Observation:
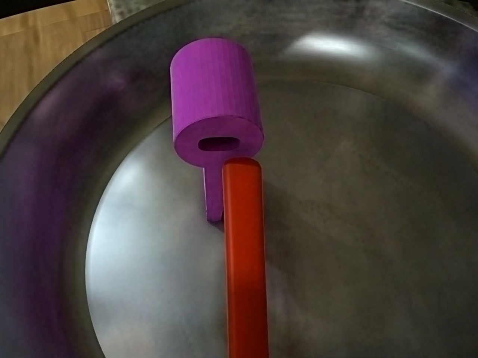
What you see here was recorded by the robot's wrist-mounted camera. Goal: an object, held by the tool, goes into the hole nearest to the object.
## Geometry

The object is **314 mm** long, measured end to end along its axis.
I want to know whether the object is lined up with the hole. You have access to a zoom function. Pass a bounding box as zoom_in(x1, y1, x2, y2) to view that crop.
zoom_in(140, 110, 300, 270)
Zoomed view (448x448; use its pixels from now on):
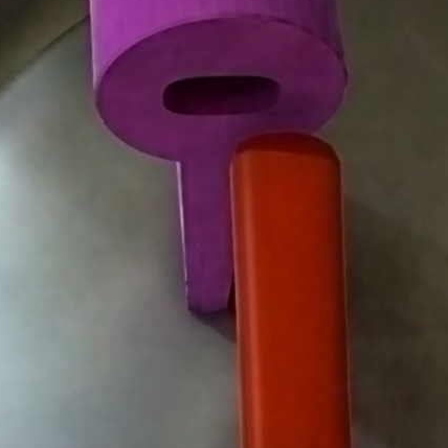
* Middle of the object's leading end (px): (284, 139)
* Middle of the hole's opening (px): (222, 96)
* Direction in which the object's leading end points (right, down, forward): [-0.03, -0.81, 0.58]
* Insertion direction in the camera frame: [-0.10, -0.85, 0.52]
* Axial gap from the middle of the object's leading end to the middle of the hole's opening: 7.2 mm
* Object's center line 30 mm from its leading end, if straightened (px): (306, 313)
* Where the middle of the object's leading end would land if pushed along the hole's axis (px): (279, 101)
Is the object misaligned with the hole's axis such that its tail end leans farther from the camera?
No
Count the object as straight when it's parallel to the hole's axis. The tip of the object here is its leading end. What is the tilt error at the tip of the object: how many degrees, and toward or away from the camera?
4° away from the camera
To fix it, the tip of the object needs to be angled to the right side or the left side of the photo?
It needs to be angled to the left side.
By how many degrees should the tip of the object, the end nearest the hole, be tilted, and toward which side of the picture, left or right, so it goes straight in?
4° to the left
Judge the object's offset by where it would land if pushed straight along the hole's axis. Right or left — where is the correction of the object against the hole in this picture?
Left
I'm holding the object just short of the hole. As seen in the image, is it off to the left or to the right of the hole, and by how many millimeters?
To the right, 8.8 mm
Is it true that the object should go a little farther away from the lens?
No
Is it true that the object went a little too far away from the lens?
Yes
